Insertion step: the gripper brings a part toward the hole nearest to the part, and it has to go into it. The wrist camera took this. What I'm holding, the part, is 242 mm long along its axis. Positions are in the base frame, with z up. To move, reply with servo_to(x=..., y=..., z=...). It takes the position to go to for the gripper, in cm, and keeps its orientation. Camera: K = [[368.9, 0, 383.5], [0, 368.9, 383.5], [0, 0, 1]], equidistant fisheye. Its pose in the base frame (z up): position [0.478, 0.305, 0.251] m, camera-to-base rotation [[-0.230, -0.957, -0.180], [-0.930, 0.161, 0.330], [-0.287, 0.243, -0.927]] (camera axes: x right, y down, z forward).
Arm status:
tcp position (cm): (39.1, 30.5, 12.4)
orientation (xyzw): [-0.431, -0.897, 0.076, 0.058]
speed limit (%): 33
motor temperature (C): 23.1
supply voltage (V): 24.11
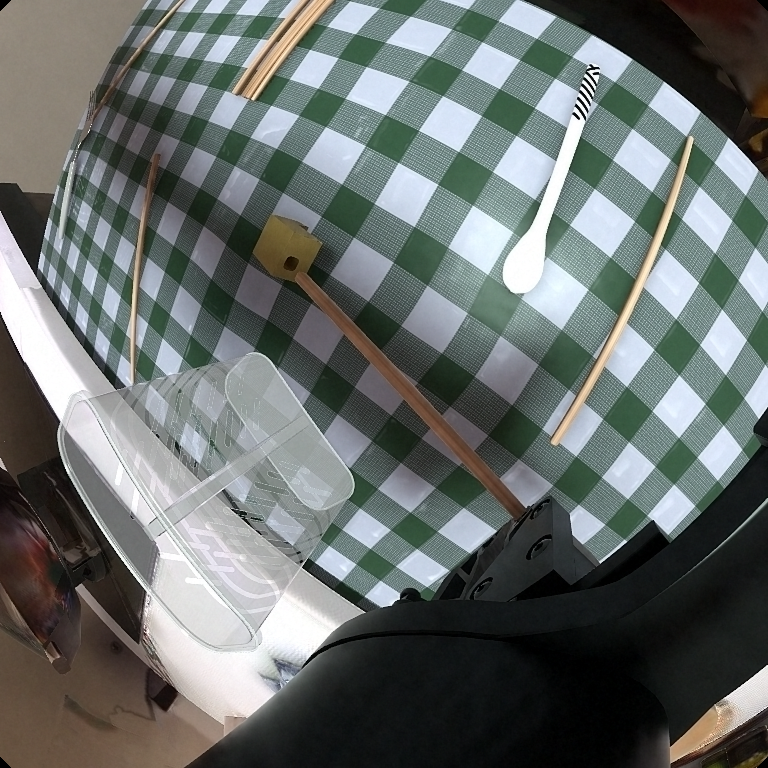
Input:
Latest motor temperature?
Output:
23.1 C
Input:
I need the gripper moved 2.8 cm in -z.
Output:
servo_to(x=39.1, y=30.5, z=9.6)
